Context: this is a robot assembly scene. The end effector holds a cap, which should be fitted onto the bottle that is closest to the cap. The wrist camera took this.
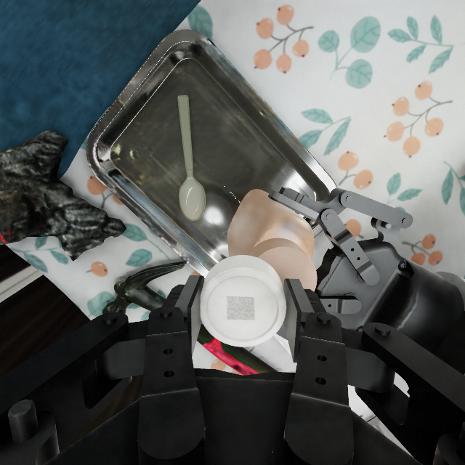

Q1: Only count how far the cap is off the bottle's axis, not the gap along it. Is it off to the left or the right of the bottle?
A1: left

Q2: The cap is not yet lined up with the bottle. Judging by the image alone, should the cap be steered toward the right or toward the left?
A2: Toward the right

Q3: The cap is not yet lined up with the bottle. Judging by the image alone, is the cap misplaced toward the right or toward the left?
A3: Toward the left

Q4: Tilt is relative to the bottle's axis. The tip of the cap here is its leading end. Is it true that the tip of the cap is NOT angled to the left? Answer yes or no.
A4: yes

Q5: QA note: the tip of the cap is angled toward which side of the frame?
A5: Right
